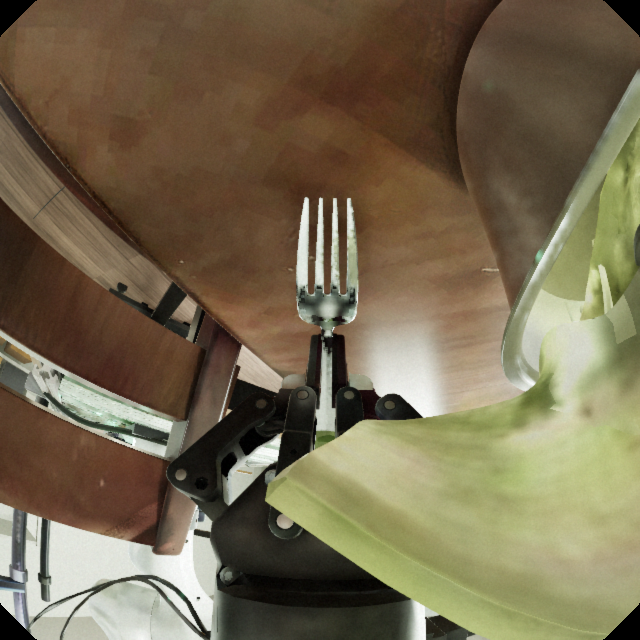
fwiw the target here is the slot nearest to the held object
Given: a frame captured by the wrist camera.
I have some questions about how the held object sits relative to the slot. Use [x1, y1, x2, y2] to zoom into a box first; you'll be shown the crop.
[280, 370, 380, 470]
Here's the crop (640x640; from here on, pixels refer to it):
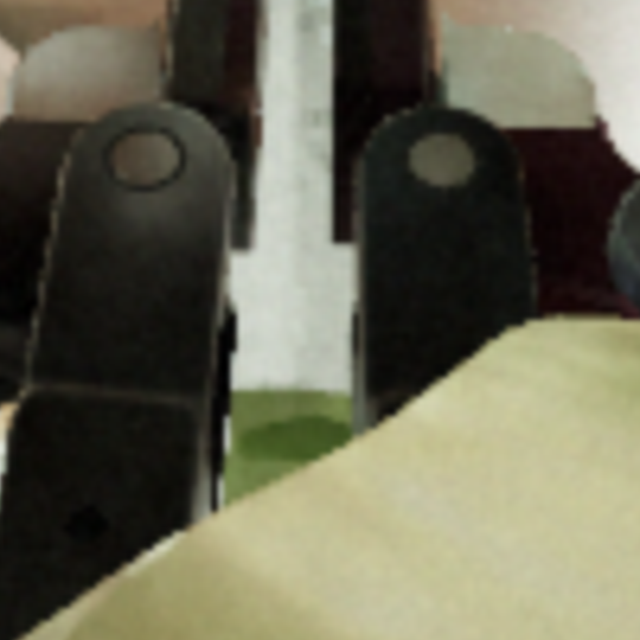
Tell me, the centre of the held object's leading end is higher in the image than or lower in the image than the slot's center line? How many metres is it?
Higher, 0.0021 m
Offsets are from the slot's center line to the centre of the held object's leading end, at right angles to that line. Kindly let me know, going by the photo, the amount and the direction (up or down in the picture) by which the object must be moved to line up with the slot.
Down, 2.1 mm
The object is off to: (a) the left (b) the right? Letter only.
a
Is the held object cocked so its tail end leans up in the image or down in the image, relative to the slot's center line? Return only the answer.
Up
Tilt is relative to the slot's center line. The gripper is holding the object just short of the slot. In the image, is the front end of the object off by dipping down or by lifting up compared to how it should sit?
down
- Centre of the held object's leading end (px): (291, 385)
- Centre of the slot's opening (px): (313, 437)
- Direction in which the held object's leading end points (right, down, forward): [0.01, 0.74, 0.68]
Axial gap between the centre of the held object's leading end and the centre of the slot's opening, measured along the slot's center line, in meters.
Hard to tell when looking along the axis: probably 0.0140 to 0.0430 m. A side view would settle it.
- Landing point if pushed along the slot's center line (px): (287, 424)
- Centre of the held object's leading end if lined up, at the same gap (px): (320, 400)
